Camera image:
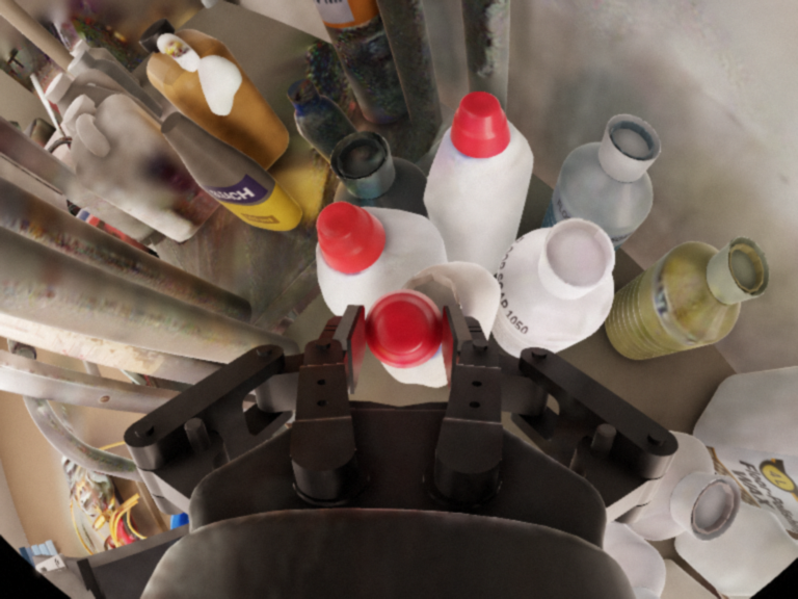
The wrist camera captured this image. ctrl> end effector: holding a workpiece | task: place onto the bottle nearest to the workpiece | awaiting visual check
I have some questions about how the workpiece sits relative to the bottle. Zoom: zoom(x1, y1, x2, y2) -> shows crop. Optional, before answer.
zoom(290, 240, 470, 420)
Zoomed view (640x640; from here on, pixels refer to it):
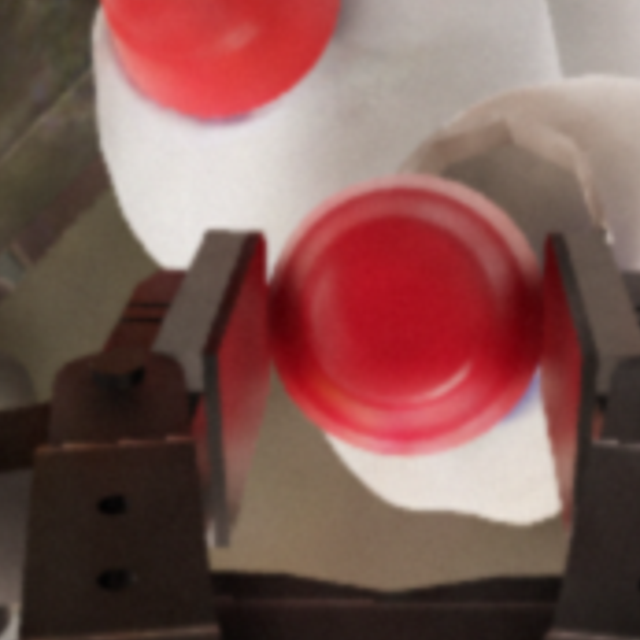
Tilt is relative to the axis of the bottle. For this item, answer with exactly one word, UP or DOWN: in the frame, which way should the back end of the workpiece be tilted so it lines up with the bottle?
UP
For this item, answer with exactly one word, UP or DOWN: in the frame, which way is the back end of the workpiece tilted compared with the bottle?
DOWN
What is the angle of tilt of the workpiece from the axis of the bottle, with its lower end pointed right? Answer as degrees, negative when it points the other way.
-8
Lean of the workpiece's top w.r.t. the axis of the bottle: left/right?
Right
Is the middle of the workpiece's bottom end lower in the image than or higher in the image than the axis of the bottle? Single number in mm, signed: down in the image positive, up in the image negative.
+13.1
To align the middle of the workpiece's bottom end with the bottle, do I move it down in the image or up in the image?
Up
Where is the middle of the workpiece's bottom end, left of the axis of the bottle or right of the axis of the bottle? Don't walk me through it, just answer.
Left
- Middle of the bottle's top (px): (495, 215)
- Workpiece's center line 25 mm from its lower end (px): (398, 313)
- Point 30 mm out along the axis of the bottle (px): (462, 150)
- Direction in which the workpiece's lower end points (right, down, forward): [0.05, 0.09, 1.00]
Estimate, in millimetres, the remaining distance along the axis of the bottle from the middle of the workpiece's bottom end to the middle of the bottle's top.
Hard to tell from nearly end-on: about 0 to 11 mm. A side view would settle it.
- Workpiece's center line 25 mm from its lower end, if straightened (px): (364, 278)
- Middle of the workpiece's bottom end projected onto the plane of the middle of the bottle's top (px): (411, 320)
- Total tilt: 12 degrees
